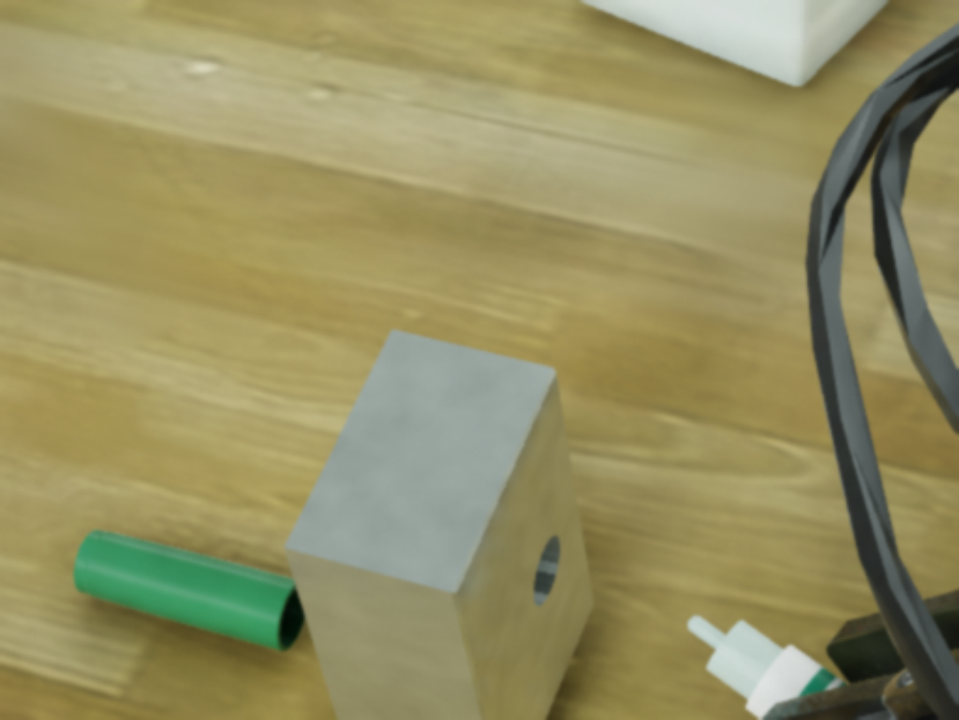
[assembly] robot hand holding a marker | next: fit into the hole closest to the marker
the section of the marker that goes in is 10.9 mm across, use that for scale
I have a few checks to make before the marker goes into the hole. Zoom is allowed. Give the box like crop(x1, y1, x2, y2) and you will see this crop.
crop(400, 330, 790, 720)
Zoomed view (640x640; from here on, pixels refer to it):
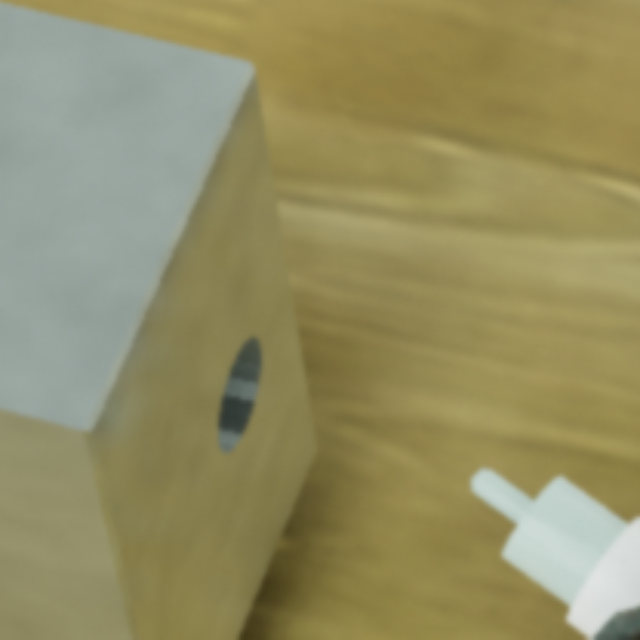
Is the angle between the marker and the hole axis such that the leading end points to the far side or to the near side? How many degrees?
3.3 deg to the near side
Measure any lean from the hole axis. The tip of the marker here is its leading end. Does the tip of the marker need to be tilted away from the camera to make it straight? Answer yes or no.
yes
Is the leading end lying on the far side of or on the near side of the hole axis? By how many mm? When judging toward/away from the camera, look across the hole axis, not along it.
0.8 mm to the far side
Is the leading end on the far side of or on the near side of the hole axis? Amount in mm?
0.8 mm to the far side
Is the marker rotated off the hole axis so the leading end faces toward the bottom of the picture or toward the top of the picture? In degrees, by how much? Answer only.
20.8 deg up
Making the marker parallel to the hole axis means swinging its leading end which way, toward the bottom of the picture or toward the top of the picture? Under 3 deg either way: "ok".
down
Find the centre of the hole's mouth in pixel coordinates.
(240, 395)
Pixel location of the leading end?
(473, 475)
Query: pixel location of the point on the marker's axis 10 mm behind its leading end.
(547, 527)
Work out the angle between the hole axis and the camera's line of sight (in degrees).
74.4
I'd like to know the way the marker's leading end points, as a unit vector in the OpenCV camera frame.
[-0.79, -0.56, 0.26]
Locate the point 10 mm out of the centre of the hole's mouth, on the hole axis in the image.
(323, 416)
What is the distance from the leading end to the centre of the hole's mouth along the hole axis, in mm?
28.1
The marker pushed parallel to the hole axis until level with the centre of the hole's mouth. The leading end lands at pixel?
(237, 413)
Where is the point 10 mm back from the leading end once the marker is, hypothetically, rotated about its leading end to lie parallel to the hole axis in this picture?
(559, 497)
